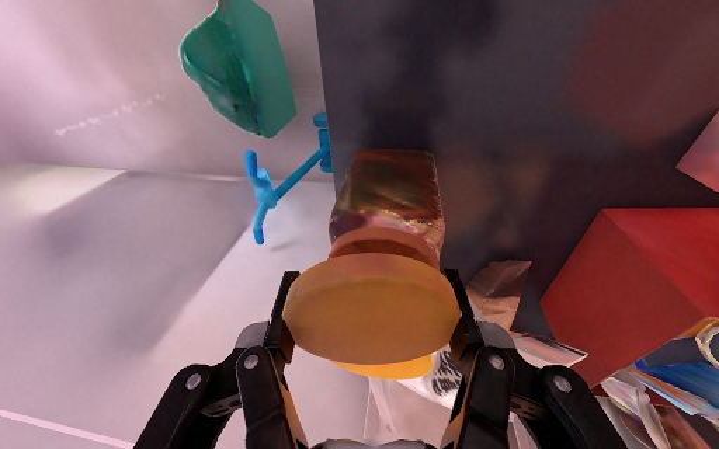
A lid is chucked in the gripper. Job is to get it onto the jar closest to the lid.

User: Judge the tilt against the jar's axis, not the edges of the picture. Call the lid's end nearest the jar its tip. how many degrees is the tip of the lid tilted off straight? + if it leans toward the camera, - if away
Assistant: -2°
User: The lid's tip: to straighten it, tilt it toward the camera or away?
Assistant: Toward, by 2°.
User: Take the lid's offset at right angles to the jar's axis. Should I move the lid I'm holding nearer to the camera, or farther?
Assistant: I should move it farther.
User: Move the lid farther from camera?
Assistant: Yes
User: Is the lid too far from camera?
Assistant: No
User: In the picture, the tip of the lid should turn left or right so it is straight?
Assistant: right
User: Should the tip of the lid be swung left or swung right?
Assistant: It should be swung right.
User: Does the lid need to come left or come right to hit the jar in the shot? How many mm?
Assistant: Right, 3.7 mm
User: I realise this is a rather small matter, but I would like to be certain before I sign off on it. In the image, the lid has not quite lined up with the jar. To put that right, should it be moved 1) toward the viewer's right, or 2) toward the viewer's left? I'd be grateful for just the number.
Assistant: 1
